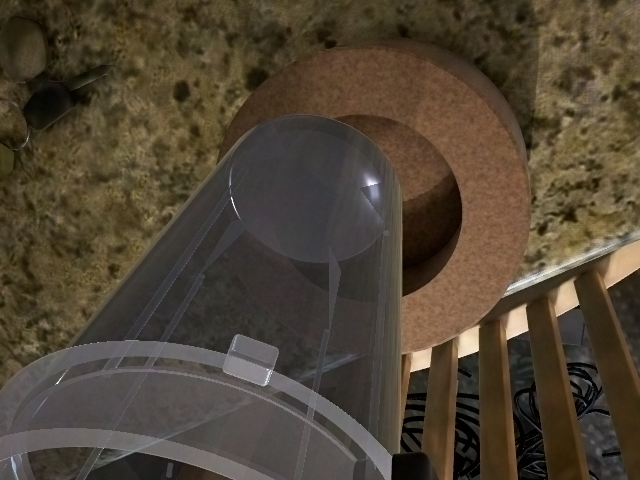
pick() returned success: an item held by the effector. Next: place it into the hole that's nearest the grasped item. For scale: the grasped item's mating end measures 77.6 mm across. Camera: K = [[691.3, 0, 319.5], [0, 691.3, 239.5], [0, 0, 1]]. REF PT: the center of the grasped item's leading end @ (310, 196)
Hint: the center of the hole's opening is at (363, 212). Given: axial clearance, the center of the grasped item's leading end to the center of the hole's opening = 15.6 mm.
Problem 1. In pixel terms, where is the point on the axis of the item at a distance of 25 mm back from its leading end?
(298, 231)

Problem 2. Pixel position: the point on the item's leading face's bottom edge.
(315, 269)

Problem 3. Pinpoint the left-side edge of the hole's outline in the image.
(270, 205)

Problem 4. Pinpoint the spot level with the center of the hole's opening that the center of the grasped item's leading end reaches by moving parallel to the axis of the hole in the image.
(320, 186)

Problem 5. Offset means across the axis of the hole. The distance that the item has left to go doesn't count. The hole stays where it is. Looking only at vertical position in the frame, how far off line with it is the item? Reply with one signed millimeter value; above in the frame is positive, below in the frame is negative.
+9.7 mm

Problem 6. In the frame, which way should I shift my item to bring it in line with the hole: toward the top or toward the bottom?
bottom

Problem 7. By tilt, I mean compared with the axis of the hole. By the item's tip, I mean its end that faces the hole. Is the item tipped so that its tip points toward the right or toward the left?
Its tip points toward the left.

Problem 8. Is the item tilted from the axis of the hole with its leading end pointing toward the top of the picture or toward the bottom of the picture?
Up
